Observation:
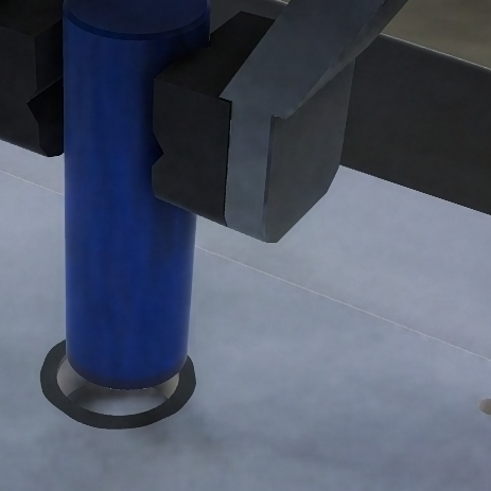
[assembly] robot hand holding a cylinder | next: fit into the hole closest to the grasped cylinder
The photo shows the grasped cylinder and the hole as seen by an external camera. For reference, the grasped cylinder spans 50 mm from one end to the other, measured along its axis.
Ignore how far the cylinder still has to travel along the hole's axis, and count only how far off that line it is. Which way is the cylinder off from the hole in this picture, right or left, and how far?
Right, 1 mm

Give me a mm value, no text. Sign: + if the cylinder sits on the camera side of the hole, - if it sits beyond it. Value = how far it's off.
5
